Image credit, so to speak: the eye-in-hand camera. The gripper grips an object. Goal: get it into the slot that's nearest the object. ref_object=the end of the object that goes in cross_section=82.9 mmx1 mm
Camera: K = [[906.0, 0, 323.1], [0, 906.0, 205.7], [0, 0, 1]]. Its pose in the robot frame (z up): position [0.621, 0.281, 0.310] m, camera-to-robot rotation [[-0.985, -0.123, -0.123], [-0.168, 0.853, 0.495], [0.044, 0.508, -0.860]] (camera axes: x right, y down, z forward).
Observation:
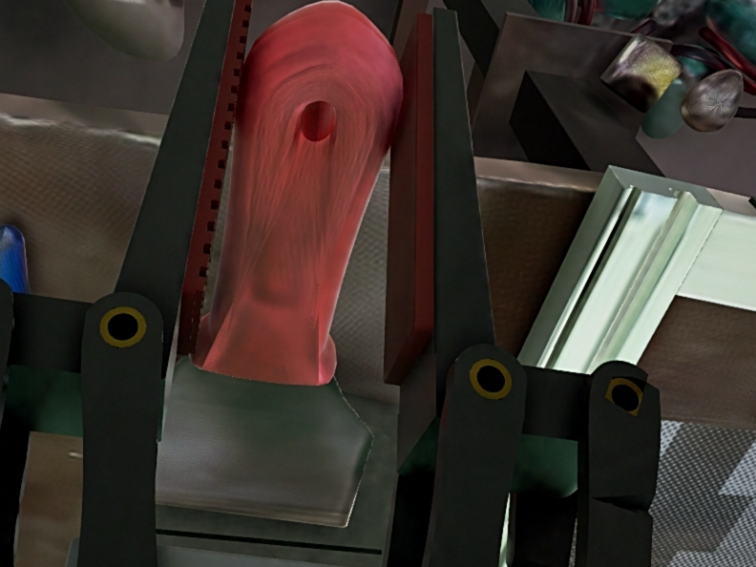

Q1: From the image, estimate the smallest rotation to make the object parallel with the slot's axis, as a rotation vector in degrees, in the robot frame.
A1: [-1, 0, 0]
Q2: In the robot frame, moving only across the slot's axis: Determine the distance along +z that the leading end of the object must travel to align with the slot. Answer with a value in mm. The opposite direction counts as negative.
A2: 3
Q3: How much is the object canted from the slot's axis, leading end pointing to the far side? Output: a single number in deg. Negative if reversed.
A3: -1
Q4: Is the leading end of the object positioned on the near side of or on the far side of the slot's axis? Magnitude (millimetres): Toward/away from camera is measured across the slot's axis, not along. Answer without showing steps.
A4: 0 mm
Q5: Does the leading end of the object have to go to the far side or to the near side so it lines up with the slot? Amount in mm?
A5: 0 mm
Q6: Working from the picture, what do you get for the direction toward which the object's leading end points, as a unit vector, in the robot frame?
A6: [0.00, 0.96, -0.29]
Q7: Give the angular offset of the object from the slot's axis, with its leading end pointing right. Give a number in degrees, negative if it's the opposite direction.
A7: 0
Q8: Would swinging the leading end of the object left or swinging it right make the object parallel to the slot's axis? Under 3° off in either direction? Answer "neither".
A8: neither
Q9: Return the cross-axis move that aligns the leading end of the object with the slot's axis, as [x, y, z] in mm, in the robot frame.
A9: [-15.5, 1.0, 3.3]
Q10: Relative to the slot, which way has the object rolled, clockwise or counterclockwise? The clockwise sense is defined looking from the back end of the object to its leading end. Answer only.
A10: Clockwise
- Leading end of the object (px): (227, 511)
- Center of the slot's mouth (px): (266, 541)
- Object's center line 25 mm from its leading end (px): (234, 478)
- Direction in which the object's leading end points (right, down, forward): [-0.17, 0.67, 0.72]
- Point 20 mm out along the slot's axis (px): (274, 518)
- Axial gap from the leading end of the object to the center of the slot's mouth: 14 mm
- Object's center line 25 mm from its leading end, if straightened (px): (235, 479)
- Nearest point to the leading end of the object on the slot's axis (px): (271, 525)
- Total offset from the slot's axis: 16 mm
